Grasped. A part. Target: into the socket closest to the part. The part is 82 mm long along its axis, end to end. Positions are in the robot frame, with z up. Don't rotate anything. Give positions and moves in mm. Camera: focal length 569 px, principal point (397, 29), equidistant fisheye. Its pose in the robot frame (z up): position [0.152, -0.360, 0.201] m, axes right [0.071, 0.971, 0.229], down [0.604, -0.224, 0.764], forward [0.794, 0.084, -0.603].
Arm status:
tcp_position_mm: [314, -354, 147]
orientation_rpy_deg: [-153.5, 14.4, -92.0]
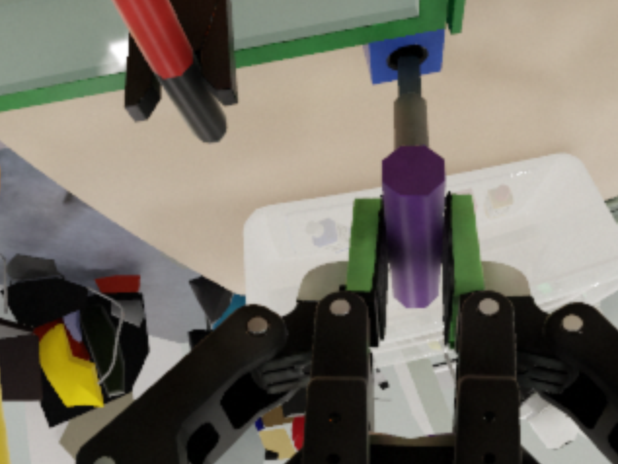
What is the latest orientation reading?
[-153.5, 14.4, -92.0]

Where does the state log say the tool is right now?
[314, -354, 147]
